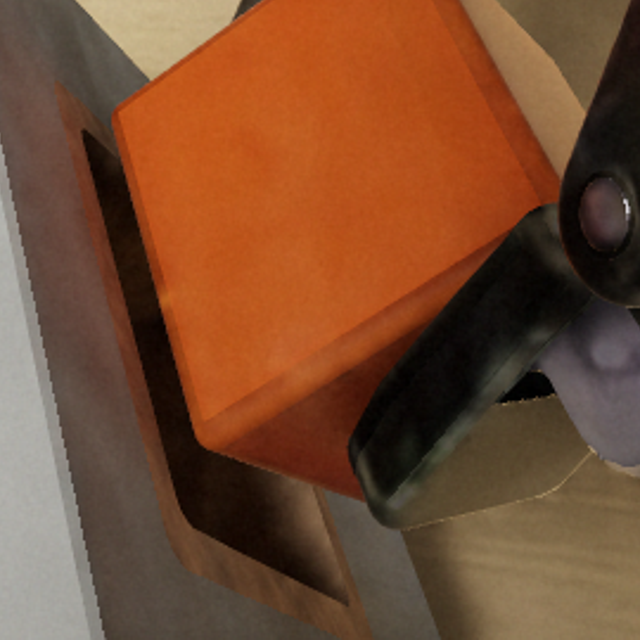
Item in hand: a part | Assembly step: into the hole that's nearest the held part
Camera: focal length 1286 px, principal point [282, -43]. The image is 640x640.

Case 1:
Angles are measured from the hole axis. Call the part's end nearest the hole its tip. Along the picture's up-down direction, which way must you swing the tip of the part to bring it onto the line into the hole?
Upward
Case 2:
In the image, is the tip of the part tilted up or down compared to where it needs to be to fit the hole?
down
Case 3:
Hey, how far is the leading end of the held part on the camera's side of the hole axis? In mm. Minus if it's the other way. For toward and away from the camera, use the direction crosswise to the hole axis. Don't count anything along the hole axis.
-0.9
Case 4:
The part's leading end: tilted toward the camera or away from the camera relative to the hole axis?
Away
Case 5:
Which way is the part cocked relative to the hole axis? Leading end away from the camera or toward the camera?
Away
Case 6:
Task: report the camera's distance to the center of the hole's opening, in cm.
14.3 cm
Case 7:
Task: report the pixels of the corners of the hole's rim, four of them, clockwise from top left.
[77, 121], [240, 273], [354, 611], [183, 523]
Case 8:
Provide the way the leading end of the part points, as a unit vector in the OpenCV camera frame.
[-0.79, 0.57, 0.23]
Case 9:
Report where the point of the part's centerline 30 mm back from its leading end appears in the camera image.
[486, 170]
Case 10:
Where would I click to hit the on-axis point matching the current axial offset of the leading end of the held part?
[264, 346]
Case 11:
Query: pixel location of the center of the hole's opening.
[218, 370]
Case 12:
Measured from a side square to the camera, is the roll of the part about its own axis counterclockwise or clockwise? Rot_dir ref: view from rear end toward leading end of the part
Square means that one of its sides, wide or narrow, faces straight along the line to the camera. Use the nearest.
Clockwise
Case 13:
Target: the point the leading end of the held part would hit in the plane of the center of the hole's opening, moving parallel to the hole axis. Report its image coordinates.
[207, 341]
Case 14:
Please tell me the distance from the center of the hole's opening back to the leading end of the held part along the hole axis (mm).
5.6 mm
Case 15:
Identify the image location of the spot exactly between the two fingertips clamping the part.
[355, 271]
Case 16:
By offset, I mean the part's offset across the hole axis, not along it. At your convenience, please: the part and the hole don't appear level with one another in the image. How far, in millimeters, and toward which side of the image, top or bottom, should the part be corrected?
Toward the bottom, 3.1 mm
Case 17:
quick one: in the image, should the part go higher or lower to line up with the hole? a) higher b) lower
b
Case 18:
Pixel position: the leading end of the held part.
[253, 318]
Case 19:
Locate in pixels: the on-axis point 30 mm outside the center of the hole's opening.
[470, 241]
